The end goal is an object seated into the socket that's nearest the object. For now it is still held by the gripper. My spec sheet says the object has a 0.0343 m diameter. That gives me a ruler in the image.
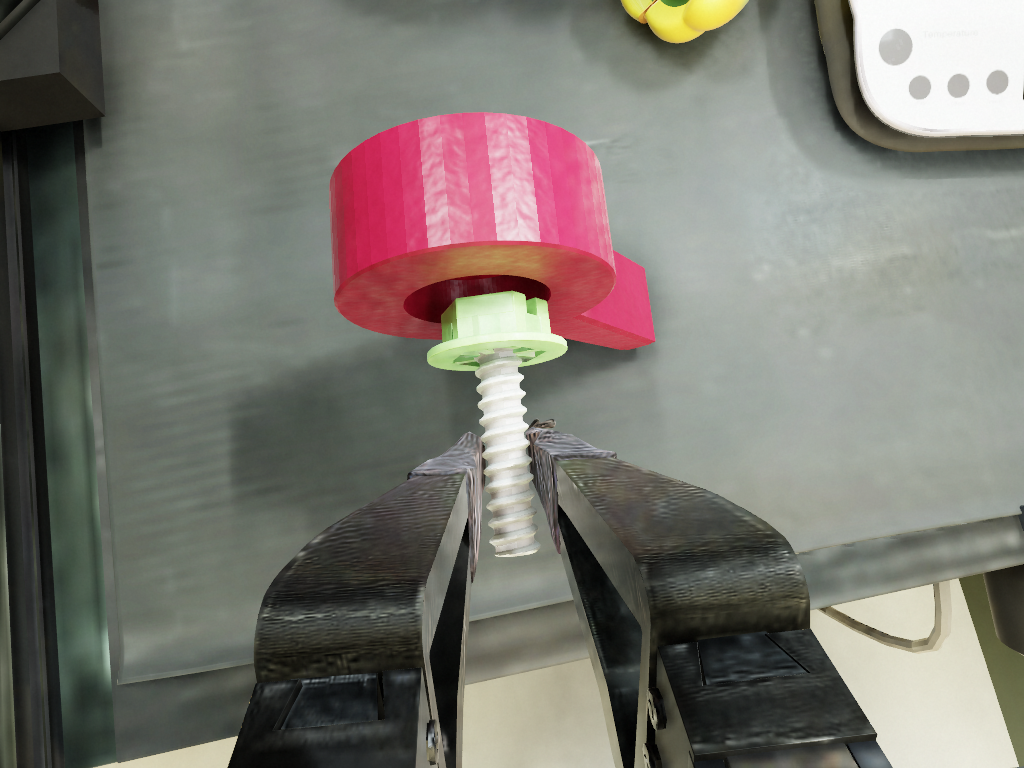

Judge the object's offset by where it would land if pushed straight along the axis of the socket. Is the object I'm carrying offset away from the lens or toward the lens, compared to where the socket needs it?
It's offset toward the lens.

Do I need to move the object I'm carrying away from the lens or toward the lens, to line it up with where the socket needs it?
I need to move it away from the lens.

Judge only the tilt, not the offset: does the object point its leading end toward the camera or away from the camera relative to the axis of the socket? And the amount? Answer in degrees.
2° toward

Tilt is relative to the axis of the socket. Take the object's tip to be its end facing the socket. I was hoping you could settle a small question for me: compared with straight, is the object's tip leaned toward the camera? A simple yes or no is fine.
Yes

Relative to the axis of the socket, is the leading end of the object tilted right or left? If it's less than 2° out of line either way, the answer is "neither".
neither
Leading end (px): (493, 307)
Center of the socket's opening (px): (477, 302)
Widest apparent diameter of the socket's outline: 148 px
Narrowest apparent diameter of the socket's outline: 48 px
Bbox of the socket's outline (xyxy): [403, 274, 550, 324]
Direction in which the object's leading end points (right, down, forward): [-0.09, -0.98, 0.15]
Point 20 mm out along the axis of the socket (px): (485, 378)
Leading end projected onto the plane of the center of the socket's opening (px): (492, 296)
